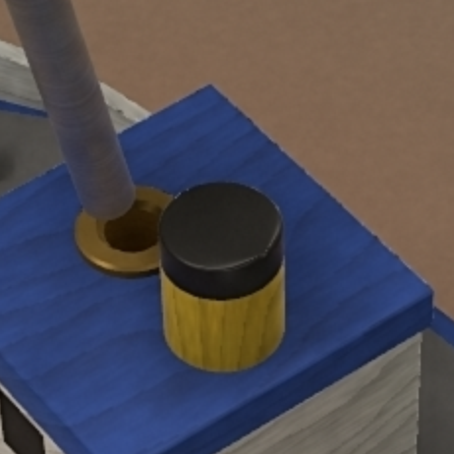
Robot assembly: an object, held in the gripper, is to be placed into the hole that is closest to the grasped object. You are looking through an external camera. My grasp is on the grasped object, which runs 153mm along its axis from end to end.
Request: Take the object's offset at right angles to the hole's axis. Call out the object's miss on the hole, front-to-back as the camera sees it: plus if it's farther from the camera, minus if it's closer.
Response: +1.8 mm

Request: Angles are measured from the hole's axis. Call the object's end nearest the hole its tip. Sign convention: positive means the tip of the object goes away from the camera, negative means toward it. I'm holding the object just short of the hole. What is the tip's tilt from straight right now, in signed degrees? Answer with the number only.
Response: 13.8

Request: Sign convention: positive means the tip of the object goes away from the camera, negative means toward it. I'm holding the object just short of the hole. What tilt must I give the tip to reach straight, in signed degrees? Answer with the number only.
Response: -13.8

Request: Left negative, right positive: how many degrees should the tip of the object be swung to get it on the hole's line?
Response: -7.7°

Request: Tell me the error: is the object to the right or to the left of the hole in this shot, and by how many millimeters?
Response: To the left, 3.0 millimeters

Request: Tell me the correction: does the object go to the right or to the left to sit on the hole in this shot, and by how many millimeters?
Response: To the right, 3.0 millimeters

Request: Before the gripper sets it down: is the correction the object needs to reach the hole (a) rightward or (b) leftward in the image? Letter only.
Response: a
